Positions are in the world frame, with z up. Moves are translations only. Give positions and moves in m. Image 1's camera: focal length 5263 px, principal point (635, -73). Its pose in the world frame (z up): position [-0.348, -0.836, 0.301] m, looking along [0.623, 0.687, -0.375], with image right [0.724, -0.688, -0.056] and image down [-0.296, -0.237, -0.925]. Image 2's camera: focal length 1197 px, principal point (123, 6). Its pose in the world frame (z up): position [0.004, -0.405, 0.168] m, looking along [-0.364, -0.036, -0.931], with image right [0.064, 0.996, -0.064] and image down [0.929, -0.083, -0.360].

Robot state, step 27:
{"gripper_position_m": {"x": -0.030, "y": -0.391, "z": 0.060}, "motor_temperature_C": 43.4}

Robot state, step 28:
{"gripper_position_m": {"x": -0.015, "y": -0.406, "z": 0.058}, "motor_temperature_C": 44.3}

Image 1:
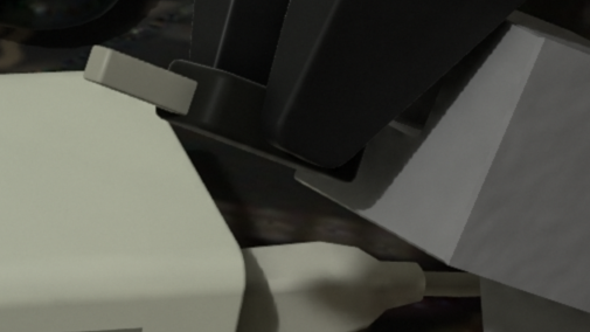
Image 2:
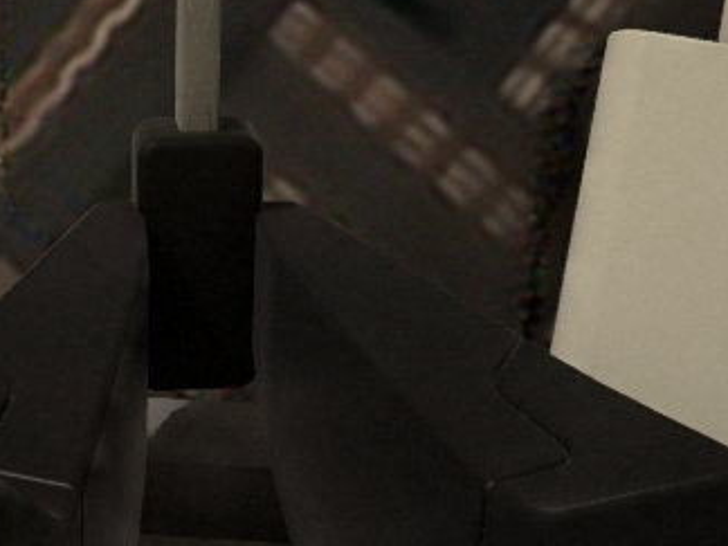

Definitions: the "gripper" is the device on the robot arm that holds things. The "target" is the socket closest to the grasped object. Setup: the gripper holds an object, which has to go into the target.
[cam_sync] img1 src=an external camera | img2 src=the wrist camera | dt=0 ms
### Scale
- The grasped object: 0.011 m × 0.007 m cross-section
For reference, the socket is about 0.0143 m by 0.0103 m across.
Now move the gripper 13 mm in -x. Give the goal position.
{"x": -0.028, "y": -0.406, "z": 0.058}
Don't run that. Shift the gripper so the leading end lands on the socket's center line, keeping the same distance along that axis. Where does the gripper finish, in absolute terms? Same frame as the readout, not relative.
{"x": -0.009, "y": -0.404, "z": 0.066}
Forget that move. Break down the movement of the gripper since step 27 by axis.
{"x": 0.015, "y": -0.015, "z": -0.002}
